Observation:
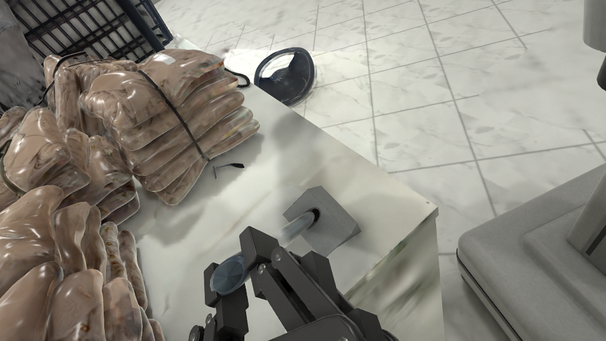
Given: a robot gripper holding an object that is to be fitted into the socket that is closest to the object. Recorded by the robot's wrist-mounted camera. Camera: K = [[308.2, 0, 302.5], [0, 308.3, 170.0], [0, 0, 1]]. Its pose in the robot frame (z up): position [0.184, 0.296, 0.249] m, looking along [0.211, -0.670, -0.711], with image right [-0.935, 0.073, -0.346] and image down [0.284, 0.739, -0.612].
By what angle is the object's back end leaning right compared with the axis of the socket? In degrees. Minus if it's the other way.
1
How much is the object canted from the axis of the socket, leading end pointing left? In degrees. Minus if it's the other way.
1
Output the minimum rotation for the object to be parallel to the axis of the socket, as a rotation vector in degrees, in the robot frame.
[1, 0, 0]
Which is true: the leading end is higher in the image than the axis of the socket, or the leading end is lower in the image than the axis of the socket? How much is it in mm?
lower, 1.6 mm
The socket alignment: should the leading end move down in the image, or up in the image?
up
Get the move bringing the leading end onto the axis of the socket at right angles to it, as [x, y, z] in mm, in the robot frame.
[-3.2, -0.5, 0.6]
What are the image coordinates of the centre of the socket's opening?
[309, 218]
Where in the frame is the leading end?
[305, 220]
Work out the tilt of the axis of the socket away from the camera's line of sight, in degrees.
17°
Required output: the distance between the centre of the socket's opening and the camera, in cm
26.8 cm
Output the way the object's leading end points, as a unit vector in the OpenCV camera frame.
[0.25, -0.02, 0.97]
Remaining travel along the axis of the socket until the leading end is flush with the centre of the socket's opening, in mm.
Hard to tell from this far: roughly 0 to 18 mm. A closer look would settle it.
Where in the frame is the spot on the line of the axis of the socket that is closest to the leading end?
[308, 219]
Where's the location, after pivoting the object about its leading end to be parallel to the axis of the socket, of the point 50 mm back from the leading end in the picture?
[287, 232]
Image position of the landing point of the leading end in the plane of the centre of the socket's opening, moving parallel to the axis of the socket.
[306, 220]
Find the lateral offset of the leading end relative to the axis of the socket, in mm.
3.3 mm
